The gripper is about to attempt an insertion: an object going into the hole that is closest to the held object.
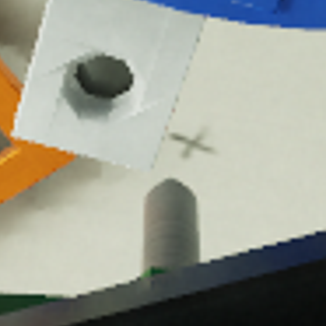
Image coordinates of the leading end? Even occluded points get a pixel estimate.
(170, 184)
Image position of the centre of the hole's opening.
(104, 87)
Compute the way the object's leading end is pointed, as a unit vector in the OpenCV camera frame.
[0.00, -0.48, 0.88]
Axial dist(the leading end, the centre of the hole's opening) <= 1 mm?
no
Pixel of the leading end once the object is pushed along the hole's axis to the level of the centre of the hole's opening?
(170, 128)
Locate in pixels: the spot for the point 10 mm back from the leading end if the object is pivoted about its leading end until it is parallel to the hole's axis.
(170, 234)
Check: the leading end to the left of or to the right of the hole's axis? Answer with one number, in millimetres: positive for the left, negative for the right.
-8
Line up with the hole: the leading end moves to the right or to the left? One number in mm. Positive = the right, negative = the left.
-8
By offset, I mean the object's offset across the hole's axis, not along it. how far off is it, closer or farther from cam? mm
farther, 5 mm
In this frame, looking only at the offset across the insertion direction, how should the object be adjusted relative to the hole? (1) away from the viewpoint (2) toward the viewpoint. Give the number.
2
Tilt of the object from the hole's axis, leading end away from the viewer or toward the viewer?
away
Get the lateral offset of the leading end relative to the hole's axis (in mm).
10
